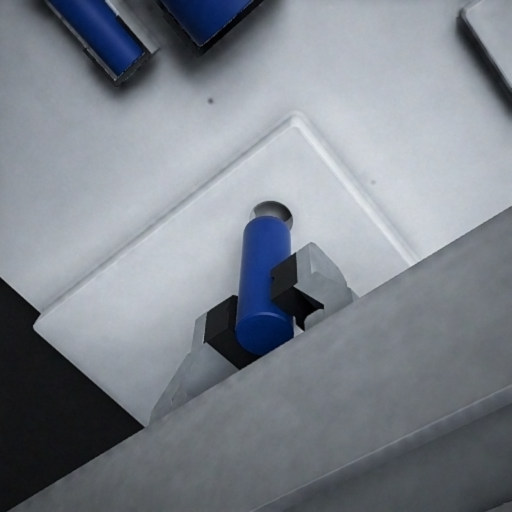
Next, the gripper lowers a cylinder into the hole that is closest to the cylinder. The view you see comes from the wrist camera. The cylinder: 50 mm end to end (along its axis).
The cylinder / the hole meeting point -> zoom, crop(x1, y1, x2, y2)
crop(100, 120, 370, 390)
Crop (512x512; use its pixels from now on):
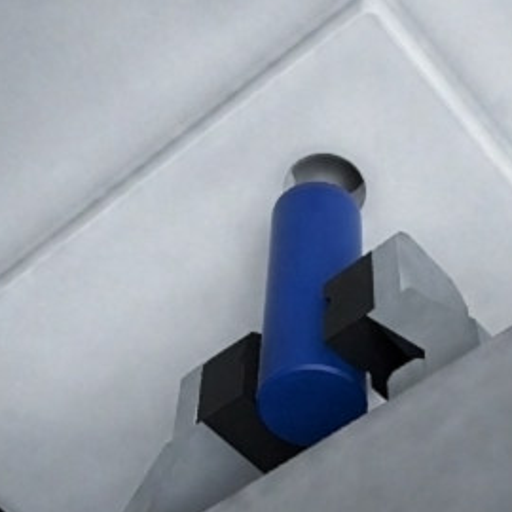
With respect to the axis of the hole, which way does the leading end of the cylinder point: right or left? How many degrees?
Left, 5°
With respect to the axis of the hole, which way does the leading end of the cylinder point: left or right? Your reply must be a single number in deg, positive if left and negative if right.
5
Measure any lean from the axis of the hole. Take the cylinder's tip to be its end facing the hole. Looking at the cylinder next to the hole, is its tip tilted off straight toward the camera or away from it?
Its tip is tilted off toward the camera.
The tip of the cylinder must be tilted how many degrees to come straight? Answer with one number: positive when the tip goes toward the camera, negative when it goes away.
-6°
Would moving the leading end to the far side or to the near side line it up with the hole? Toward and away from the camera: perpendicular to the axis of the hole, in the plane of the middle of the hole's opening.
Far side
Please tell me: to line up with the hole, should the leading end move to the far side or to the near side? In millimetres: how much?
Far side, 7.9 mm
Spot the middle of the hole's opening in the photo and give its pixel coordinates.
[324, 191]
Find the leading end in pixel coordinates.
[316, 218]
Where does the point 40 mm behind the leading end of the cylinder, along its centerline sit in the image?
[312, 364]
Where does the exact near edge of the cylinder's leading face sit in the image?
[323, 180]
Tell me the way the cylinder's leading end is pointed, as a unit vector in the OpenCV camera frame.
[0.03, -0.59, 0.81]
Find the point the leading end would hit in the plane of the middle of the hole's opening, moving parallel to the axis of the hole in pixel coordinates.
[327, 156]
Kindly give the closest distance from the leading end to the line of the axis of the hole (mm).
7.9 mm
